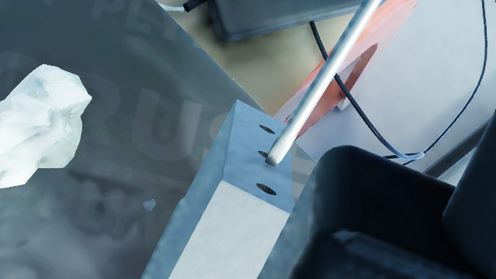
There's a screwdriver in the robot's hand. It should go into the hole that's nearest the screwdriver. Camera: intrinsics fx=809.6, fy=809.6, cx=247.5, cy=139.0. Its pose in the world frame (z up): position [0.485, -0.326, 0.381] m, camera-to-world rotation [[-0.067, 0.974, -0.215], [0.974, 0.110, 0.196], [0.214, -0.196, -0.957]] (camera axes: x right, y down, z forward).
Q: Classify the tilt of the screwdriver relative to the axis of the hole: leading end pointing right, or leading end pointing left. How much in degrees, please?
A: 3° left
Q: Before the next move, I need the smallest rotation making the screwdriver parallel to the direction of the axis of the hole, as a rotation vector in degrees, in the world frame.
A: [-3, -9, 1]
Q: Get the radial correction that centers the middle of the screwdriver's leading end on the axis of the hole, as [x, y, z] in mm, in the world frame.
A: [-4.7, 1.1, -8.2]
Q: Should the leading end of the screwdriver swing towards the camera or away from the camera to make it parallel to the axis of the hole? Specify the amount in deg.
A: 9° towards
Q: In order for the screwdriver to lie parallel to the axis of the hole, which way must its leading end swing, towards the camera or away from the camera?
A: towards
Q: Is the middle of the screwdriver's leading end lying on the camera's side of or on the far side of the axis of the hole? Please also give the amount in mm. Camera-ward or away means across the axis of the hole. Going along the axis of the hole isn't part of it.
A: 9.3 mm to the camera's side
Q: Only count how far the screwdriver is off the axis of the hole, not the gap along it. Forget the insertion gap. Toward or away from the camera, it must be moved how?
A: Away from the camera
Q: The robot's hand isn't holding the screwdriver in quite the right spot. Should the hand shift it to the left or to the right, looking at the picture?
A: It should shift it to the left.
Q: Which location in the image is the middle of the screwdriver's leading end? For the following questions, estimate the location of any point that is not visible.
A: [269, 164]
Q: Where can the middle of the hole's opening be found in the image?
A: [266, 155]
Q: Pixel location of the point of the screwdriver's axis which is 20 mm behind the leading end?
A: [304, 108]
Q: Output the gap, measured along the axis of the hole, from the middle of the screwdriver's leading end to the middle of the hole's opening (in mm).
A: 0.7
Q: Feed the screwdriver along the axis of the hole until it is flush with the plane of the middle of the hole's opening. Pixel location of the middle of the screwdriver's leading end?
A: [268, 166]
